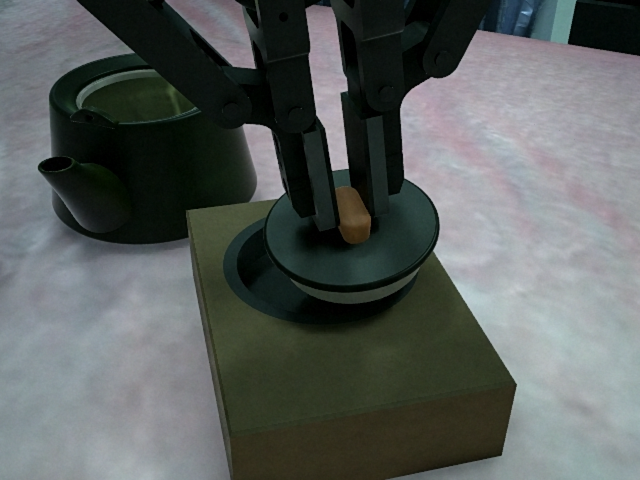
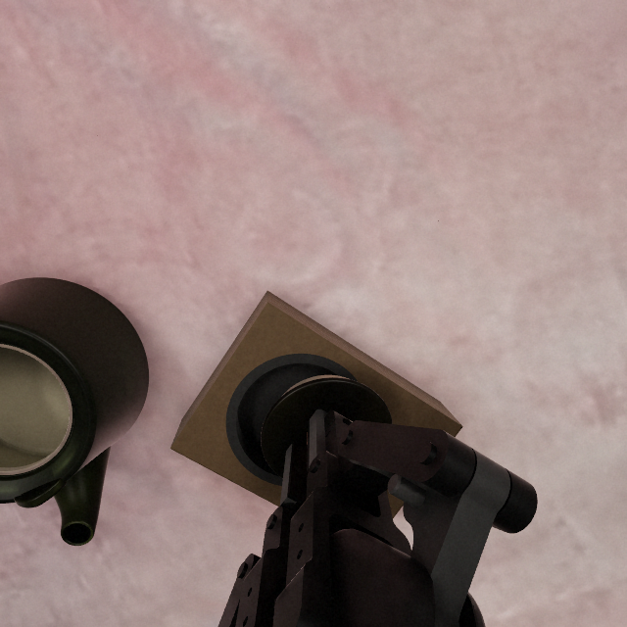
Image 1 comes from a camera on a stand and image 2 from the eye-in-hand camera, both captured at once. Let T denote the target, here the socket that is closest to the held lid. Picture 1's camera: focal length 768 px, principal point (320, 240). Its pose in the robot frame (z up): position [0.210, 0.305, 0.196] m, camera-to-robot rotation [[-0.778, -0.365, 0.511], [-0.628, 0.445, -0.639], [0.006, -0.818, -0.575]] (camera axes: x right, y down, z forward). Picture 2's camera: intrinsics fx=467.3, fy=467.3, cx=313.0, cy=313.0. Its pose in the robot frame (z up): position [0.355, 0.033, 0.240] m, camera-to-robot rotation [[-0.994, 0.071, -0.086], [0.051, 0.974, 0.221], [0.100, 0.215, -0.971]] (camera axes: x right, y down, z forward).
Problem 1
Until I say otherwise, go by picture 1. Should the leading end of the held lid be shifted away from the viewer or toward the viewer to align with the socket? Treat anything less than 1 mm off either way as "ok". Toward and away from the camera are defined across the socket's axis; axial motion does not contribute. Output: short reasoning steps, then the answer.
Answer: Picture 1: leading end at (353, 251), socket at (320, 259)
Picture 2: leading end at (323, 419), socket at (298, 422)
Let g be the gap along the axis, d the offset away from picture 1's camera, and s the offset to the right in picture 1
s ≈ 11.2 mm
In picture 1 it looks 2.9 mm out along the axis: 0.8 g + 0.6 d - 0.02 s = 2.9
In picture 2 it looks 0.7 mm out along the axis: 0.44 g - 0.76 d - 0.48 s = 0.7
Solving: g = 6.9 mm, d = -4.0 mm
Answer: away
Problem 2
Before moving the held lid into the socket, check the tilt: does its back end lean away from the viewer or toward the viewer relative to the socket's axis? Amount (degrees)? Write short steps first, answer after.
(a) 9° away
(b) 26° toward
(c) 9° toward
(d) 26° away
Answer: Leading end at (353, 251)
20 mm back along its center line: (349, 208)
If it were straight, that would be at (354, 202)
The difference has a component of 5.0 px toward the viewer
At about 1.63 px/mm, that's 5.0 / 1.63 = 3.1 mm
Its back end leans asin(3.1 / 20) = 9° that way, so its leading end points away from the viewer
Answer: c
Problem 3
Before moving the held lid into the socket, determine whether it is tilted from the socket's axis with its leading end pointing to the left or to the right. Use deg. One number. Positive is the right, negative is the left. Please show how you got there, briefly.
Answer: Leading end at (353, 251)
20 mm back along its center line: (349, 208)
If it were straight, that would be at (354, 202)
The difference has a component of 5.8 px to the left
At about 3.03 px/mm, that's 5.8 / 3.03 = 1.9 mm
Its back end leans asin(1.9 / 20) = 5° that way, so its leading end points to the right
Answer: 5
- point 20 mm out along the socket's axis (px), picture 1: (321, 212)
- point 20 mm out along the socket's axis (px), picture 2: (302, 442)
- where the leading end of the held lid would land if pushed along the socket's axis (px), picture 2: (321, 413)
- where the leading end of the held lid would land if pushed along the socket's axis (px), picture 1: (352, 267)
